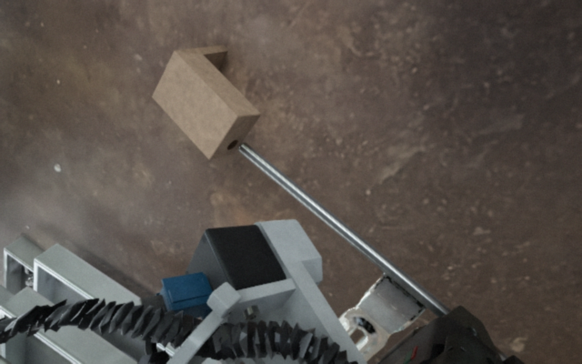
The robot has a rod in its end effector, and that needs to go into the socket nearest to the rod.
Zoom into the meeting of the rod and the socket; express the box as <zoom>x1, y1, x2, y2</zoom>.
<zoom>190, 110, 290, 210</zoom>
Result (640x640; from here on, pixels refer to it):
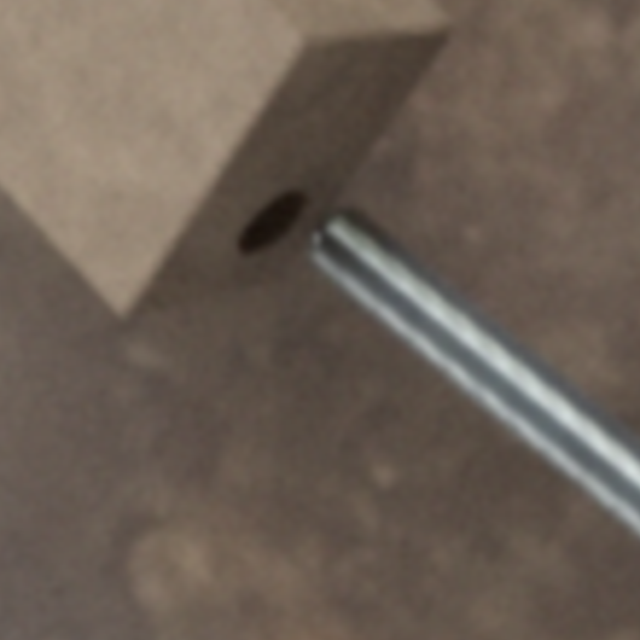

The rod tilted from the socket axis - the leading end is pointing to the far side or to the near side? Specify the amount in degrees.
4 degrees to the far side

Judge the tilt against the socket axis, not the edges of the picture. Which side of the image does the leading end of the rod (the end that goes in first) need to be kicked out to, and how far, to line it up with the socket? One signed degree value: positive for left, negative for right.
-7°

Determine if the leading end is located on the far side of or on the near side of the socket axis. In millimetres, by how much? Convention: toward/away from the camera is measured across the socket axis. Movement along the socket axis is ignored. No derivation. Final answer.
3.9 mm to the far side

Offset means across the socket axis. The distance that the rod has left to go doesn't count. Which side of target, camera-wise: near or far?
Far.
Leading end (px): (327, 230)
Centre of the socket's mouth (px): (272, 222)
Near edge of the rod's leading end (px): (317, 219)
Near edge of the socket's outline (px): (260, 210)
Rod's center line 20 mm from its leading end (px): (473, 350)
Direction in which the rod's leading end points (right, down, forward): [-0.75, -0.61, 0.24]
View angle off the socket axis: 69 degrees
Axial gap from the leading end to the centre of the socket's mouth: 3.1 mm
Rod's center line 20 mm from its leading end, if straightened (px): (459, 370)
